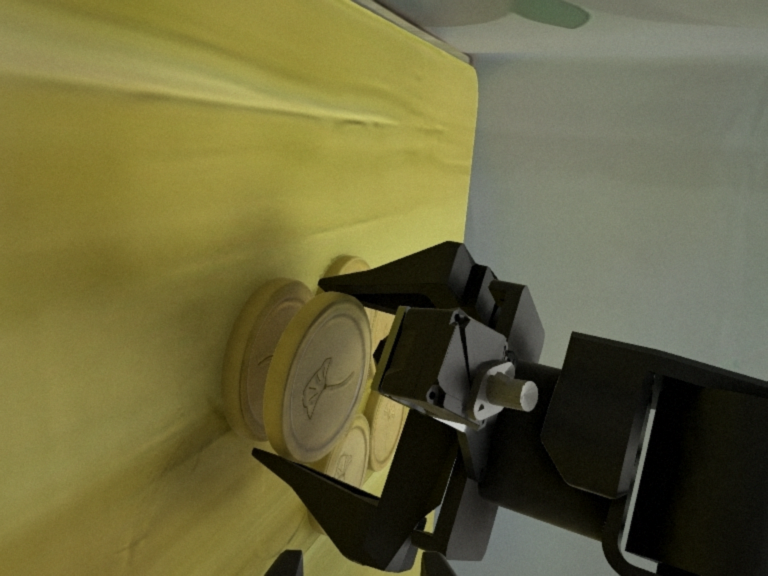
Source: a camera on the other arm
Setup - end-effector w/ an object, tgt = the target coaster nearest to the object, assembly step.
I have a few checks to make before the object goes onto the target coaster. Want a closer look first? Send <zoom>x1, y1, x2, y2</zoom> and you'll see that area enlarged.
<zoom>90, 250, 410, 570</zoom>
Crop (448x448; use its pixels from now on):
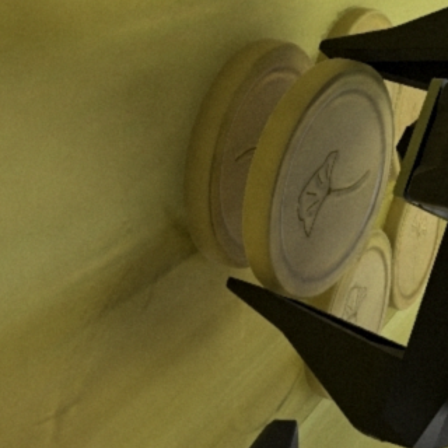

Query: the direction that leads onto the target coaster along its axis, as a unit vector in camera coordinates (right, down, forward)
[-0.93, -0.15, 0.34]

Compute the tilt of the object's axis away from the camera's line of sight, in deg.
61 degrees

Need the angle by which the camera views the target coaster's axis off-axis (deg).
63 degrees

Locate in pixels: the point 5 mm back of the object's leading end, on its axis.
[327, 178]

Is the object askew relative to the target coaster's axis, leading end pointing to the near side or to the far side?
far side

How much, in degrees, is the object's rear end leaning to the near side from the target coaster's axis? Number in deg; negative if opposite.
+5

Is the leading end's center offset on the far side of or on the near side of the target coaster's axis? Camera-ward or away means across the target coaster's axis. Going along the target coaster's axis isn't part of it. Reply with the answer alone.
near side

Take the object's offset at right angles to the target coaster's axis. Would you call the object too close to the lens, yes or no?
Yes

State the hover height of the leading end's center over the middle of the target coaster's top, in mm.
20.0 mm

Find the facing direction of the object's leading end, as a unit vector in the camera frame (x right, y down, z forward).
[-0.89, -0.19, 0.42]

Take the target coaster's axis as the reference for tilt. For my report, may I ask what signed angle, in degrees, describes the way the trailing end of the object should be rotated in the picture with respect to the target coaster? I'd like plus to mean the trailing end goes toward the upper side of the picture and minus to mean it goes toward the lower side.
+3°

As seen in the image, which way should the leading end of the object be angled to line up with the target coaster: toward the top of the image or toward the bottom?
bottom

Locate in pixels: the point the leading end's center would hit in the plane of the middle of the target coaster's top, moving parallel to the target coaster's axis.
[262, 162]

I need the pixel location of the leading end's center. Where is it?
[314, 174]

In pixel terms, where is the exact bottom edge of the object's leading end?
[280, 292]

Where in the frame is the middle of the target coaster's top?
[272, 154]
